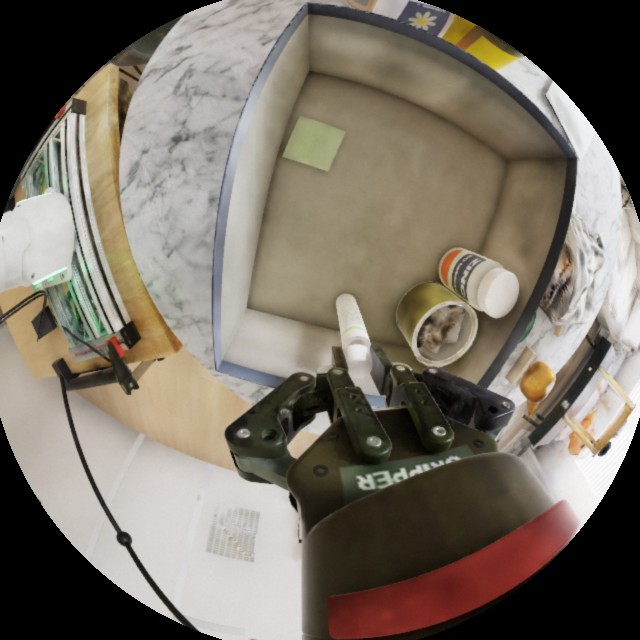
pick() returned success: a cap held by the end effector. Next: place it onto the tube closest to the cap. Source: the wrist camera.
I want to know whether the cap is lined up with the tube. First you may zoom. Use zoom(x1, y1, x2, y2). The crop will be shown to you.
zoom(290, 310, 390, 410)
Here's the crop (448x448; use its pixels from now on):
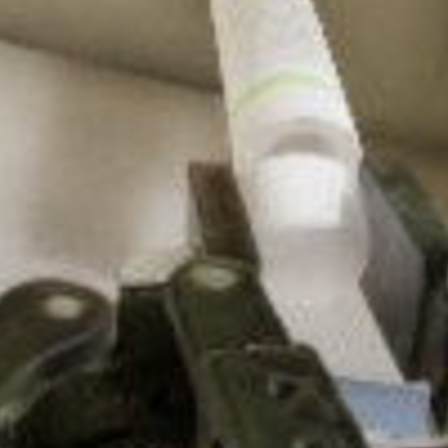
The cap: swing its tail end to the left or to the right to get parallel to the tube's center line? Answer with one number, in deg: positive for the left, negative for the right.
-3
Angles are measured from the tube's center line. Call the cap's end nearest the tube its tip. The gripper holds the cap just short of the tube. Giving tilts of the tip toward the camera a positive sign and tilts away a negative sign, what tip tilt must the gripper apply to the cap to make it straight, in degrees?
-13°
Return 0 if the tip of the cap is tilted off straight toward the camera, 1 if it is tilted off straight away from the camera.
0
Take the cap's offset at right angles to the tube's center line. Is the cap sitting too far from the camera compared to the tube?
No
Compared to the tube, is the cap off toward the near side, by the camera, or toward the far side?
Toward the near side, 4.5 mm.
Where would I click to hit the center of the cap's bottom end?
[290, 202]
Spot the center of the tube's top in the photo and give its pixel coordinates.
[300, 169]
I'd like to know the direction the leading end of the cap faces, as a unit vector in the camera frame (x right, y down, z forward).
[-0.01, -0.65, 0.76]
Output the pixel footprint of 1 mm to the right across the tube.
5.5
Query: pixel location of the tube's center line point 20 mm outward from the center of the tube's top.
[316, 236]
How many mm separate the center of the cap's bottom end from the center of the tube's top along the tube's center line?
15.0 mm
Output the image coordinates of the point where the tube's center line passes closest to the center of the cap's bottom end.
[312, 218]
